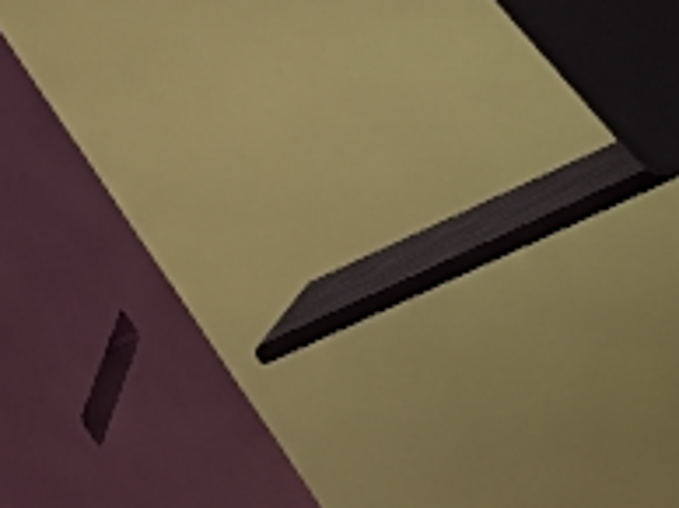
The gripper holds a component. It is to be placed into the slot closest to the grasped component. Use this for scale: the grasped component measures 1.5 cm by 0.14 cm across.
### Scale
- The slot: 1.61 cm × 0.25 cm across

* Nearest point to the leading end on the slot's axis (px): [217, 324]
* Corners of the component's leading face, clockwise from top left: [304, 282], [314, 300], [260, 368], [250, 350]

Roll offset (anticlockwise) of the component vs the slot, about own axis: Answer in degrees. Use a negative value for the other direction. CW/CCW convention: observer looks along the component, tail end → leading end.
-11

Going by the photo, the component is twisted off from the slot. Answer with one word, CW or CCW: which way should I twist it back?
CCW
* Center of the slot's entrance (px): [111, 376]
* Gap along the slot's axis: 8.6 mm
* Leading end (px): [283, 324]

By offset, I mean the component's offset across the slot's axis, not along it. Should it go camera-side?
Yes.

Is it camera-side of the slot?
No.
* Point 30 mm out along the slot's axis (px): [489, 191]
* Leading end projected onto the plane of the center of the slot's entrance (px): [178, 375]

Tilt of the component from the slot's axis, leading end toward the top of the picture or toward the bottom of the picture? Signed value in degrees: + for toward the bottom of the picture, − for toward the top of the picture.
-1

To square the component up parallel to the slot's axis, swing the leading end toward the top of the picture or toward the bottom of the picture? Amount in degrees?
Down, 1°
